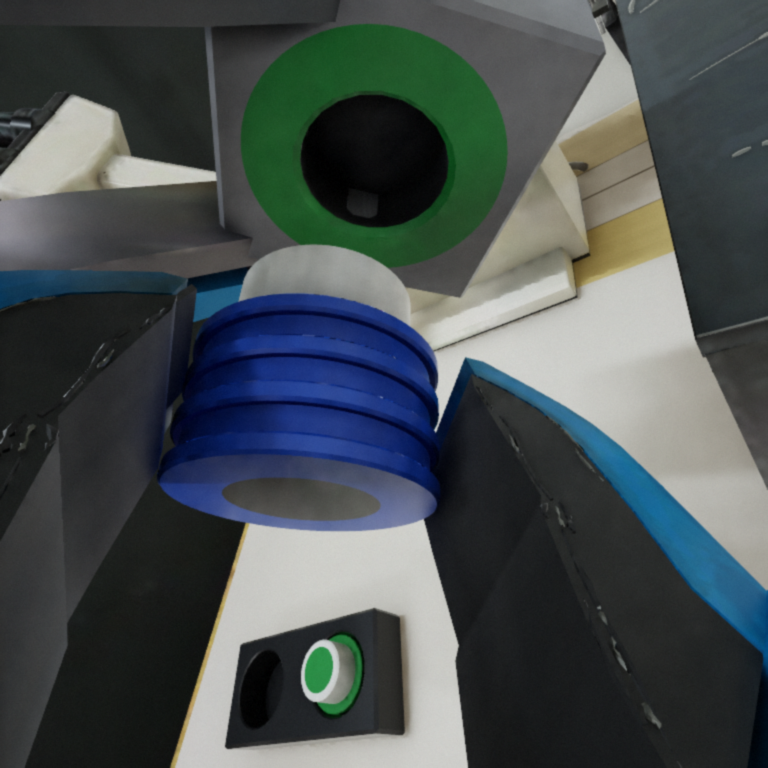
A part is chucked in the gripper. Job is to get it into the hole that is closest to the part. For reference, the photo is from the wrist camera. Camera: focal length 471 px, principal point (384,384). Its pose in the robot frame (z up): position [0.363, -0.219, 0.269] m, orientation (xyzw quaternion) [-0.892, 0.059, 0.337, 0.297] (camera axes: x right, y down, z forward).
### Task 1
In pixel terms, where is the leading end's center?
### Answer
(328,302)

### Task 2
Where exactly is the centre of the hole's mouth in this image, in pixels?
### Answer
(373,174)

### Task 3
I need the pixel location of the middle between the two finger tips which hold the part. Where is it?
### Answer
(317,404)

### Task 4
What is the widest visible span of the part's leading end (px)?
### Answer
169 px

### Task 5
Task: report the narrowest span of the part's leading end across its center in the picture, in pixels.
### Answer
105 px

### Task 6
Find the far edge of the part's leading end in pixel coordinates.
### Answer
(326,347)

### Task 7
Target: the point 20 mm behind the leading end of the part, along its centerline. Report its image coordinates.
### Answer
(316,393)

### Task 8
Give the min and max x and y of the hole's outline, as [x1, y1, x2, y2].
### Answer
[295, 95, 450, 233]

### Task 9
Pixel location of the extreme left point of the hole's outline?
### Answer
(294,164)

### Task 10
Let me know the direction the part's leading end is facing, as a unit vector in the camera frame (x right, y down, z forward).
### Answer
[0.04, -0.87, 0.49]

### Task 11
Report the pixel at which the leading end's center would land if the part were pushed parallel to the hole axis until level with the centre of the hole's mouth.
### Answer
(340,186)

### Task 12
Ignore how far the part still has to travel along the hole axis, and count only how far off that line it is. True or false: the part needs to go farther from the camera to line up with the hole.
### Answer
False

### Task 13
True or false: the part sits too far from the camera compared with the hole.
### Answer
True

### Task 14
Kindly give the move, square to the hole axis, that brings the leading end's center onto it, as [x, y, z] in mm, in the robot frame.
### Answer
[8.1, 0.2, -2.2]

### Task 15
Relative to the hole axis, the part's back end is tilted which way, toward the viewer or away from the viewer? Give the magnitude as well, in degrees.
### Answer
away, 0.9°

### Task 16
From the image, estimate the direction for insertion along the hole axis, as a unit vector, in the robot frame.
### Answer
[0.00, 0.99, 0.11]

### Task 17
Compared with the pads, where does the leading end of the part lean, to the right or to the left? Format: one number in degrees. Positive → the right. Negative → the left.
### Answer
-0.9

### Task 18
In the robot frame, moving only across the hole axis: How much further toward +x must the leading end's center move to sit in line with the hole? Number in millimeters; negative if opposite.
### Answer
+8

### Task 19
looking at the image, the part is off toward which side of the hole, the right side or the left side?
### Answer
the left side

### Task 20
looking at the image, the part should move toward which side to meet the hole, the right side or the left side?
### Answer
the right side
